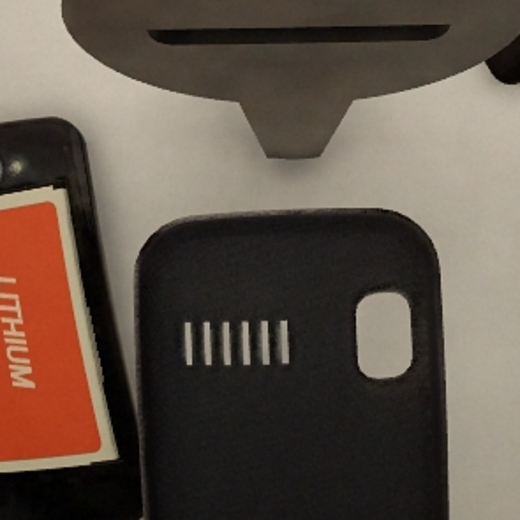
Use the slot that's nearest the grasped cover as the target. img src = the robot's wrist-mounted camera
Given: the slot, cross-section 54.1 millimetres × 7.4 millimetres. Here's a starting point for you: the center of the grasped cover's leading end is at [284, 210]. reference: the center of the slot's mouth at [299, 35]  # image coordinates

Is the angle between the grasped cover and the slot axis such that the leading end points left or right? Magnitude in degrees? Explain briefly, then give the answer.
Leading end at [284, 210]
50 mm back along its center line: [294, 485]
If it were straight, that would be at [288, 491]
The difference has a component of 6.0 px right
At about 5.89 px/mm, that's 6.0 / 5.89 = 1.0 mm
Its back end leans asin(1.0 / 50) = 1° that way, so its leading end points left
Answer: 1° left

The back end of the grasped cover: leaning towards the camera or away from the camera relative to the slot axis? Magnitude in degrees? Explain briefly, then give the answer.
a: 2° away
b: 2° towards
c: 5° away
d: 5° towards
If it were straight, the grasped cover would be seen about 81° from end-on
It's seen about 86° from end-on
Its back end leans 86 - 81 = 5° away from the camera, so its leading end points towards the camera
Answer: c

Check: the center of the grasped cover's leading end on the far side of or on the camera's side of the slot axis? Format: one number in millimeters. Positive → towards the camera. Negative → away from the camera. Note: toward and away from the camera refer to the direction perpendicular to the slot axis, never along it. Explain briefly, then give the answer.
Leading end at [284, 210], slot at [299, 35]
Gap along the axis ≈ 30.4 mm
Pushed straight in, it lands at [281, 49]
Its miss has a component of 13.7 px away from the camera
Scale that way ≈ 2.06 px/mm
Offset = 13.7 / 2.06 = 6.7 mm
Answer: -6.7
